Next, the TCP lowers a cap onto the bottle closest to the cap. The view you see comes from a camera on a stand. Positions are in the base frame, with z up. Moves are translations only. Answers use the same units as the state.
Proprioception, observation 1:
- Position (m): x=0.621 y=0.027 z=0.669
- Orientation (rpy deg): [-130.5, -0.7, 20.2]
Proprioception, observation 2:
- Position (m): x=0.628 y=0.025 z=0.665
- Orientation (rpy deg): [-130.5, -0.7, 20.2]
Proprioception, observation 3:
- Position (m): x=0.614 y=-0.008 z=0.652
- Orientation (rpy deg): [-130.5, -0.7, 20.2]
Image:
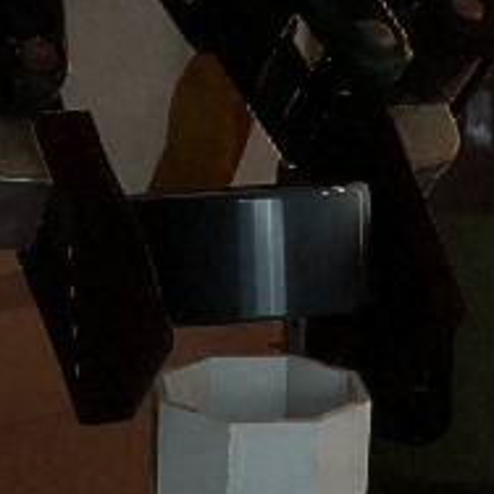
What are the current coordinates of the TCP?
x=0.614 y=-0.008 z=0.652
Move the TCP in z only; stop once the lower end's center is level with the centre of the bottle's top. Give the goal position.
x=0.614 y=-0.008 z=0.644
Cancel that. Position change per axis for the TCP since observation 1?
x=-0.007 y=-0.035 z=-0.017
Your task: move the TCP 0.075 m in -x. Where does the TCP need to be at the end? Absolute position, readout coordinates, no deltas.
x=0.539 y=-0.008 z=0.652
